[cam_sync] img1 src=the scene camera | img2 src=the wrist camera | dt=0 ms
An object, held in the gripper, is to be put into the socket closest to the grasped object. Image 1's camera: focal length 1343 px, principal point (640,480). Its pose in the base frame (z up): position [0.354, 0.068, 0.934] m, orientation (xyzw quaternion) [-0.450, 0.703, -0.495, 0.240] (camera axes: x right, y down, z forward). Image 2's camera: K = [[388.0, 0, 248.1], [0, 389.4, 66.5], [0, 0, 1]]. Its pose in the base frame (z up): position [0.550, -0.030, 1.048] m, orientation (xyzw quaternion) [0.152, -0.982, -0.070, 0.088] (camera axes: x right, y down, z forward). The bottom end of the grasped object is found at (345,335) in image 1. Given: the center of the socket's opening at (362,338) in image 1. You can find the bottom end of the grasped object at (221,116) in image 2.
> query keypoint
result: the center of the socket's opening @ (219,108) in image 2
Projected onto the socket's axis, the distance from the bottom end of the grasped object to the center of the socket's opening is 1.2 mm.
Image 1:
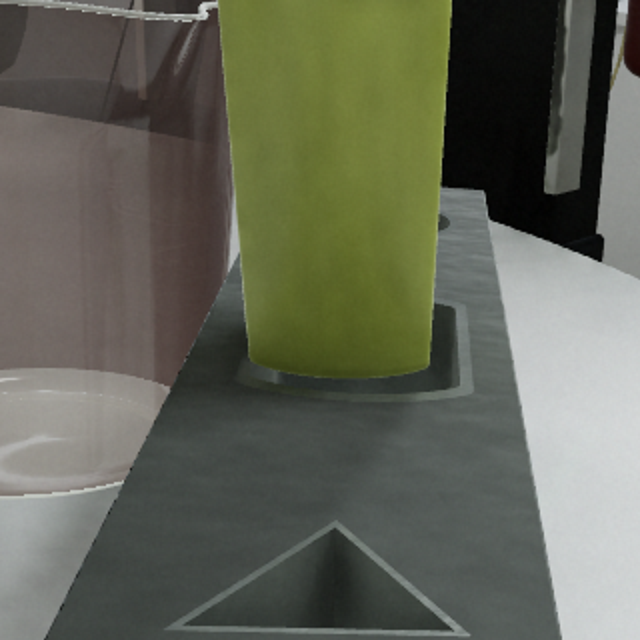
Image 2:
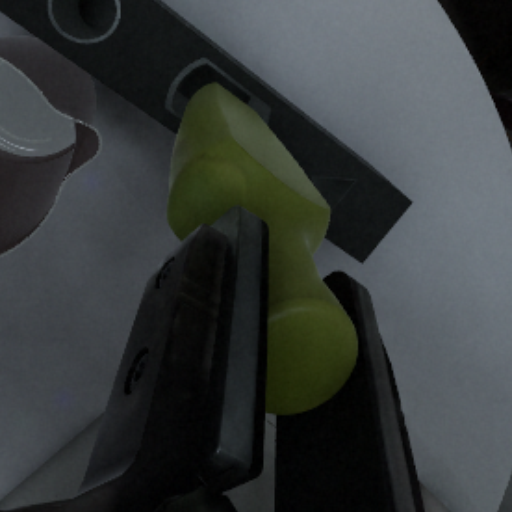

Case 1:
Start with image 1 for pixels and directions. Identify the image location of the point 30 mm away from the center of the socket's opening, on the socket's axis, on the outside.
(368,113)

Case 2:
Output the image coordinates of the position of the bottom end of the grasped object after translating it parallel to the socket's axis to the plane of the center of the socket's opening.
(345,344)

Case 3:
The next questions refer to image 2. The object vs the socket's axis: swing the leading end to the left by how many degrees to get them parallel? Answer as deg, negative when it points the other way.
0

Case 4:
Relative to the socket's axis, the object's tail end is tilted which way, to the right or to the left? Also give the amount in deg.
0 deg

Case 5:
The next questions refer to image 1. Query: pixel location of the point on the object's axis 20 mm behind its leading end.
(344,187)

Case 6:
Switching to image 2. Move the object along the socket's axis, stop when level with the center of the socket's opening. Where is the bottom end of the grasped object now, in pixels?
(221,115)

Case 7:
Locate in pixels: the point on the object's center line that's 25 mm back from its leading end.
(227,137)

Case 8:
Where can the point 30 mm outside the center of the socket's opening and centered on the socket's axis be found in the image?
(225,129)

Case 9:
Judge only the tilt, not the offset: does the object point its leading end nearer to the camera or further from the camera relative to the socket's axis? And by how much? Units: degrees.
3 deg nearer

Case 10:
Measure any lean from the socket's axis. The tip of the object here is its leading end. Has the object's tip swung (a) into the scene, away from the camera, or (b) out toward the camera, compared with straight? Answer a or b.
b

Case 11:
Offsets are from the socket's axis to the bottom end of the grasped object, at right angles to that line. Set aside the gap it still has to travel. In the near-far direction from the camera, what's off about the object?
It's too far from the camera.
